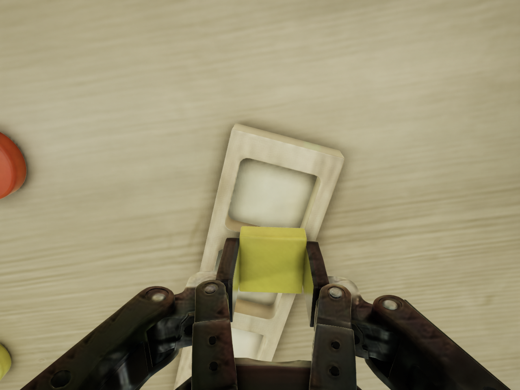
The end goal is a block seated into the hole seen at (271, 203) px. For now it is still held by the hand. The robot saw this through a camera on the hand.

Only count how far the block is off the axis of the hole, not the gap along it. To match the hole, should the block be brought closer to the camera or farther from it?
Closer
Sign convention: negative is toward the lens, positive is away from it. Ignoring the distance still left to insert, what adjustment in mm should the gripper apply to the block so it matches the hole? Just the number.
-26.7
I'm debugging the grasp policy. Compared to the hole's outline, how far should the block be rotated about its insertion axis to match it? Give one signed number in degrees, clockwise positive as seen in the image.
13°
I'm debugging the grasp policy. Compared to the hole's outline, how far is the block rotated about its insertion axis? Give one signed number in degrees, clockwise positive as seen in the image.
-13°
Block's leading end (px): [271, 254]
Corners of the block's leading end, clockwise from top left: [241, 225], [304, 227], [300, 281], [240, 279]
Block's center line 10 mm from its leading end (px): [271, 265]
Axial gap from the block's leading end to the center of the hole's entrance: 3.2 mm
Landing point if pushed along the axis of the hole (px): [271, 250]
